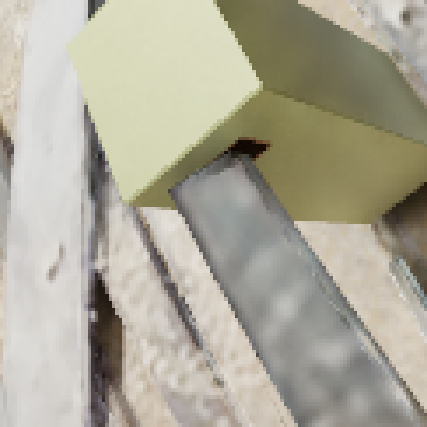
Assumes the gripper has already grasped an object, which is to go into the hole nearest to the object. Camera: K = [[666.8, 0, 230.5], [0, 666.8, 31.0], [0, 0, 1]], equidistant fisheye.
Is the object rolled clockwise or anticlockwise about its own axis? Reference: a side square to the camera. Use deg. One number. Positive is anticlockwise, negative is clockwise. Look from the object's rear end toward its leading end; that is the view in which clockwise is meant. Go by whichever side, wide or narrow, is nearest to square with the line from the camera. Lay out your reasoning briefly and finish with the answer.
Across its leading end, its midline runs from (178, 192) to (236, 146)
Square to the camera, that would run from (173, 189) to (240, 150)
So it's rolled about 19° anticlockwise
So: 19
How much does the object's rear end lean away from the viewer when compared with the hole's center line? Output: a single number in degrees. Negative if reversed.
2
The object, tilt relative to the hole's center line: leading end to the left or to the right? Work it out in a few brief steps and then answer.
Leading end at (207, 170)
30 mm back along its center line: (298, 319)
If it were straight, that would be at (283, 326)
The difference has a component of 16.7 px to the right
At about 6.49 px/mm, that's 16.7 / 6.49 = 2.6 mm
Its rear end leans asin(2.6 / 30) = 5° that way, so its leading end points to the left
So: Left
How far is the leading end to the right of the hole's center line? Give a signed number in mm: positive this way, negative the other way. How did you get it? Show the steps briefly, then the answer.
Leading end at (207, 170), hole at (224, 167)
Gap along the axis ≈ 0.7 mm
Pushed straight in, it lands at (205, 167)
Its miss has a component of 17.1 px to the left
Scale that way ≈ 5.74 px/mm
Offset = 17.1 / 5.74 = 3.0 mm
So: -3.0
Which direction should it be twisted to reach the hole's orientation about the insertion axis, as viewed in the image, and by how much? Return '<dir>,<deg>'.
counterclockwise,10
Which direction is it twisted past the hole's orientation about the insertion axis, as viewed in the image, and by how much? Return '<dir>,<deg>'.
clockwise,10
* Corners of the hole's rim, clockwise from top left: (178, 189), (240, 137), (270, 145), (211, 194)
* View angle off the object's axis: 67°
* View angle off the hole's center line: 65°
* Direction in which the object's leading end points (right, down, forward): [-0.49, -0.70, 0.53]
